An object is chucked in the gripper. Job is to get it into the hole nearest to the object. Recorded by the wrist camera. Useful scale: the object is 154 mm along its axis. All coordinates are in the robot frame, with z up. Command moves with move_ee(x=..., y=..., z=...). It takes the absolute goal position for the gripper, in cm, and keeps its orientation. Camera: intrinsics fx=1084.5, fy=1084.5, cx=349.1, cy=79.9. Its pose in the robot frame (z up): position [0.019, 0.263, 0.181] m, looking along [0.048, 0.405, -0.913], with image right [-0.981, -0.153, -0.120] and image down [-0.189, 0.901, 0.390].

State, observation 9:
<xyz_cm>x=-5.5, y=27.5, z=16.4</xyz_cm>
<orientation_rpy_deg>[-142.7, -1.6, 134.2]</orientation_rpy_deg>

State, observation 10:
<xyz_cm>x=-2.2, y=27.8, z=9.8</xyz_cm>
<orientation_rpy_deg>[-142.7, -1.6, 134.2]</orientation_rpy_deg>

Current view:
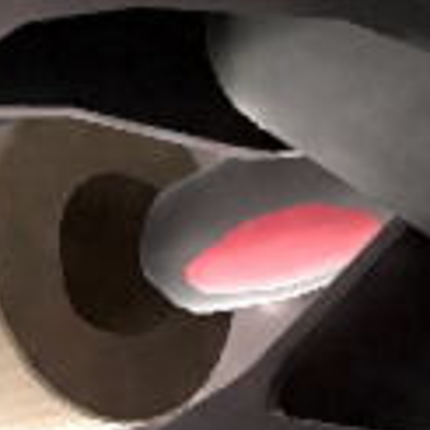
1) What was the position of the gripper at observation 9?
x=-5.5, y=27.5, z=16.4
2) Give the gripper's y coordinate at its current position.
27.8 cm
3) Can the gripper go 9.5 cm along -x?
move_ee(x=-11.7, y=27.8, z=9.8)
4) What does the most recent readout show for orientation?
[-142.7, -1.6, 134.2]
